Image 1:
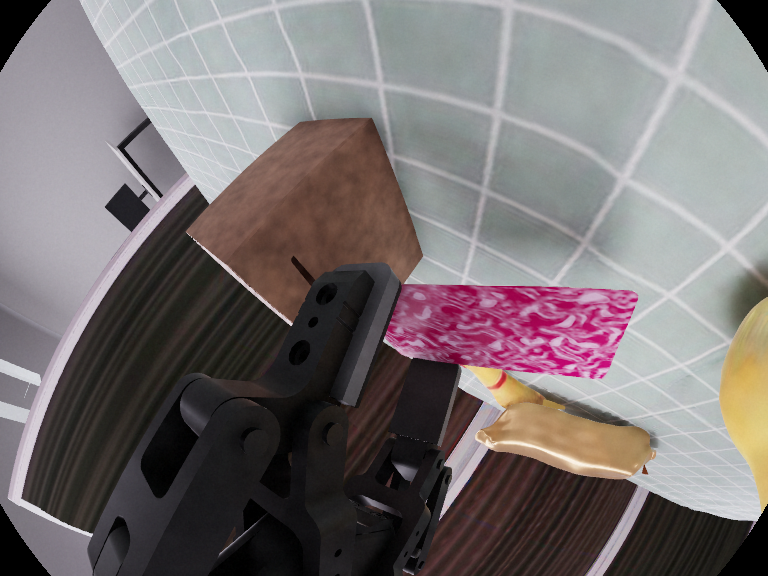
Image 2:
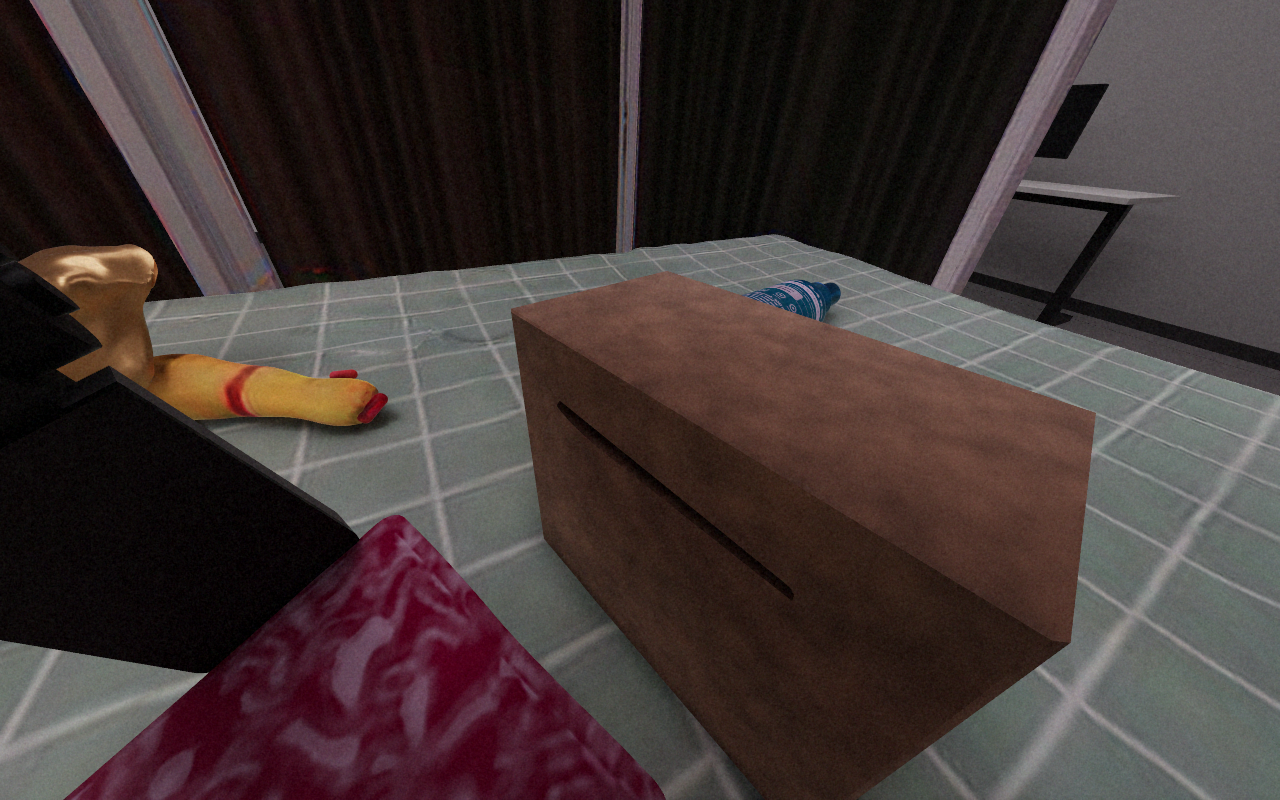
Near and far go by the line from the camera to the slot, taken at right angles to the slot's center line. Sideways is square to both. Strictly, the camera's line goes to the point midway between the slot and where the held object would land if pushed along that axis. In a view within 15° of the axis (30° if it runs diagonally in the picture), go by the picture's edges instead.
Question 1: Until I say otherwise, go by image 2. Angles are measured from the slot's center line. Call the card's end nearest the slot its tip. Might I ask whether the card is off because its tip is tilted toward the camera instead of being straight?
Yes
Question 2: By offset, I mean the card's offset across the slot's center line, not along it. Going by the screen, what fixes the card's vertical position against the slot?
Bring it higher
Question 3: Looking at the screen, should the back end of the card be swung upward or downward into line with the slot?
upward
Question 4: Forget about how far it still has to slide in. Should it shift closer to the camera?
No
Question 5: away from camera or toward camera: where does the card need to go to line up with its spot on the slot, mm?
away from camera, 5.3 mm
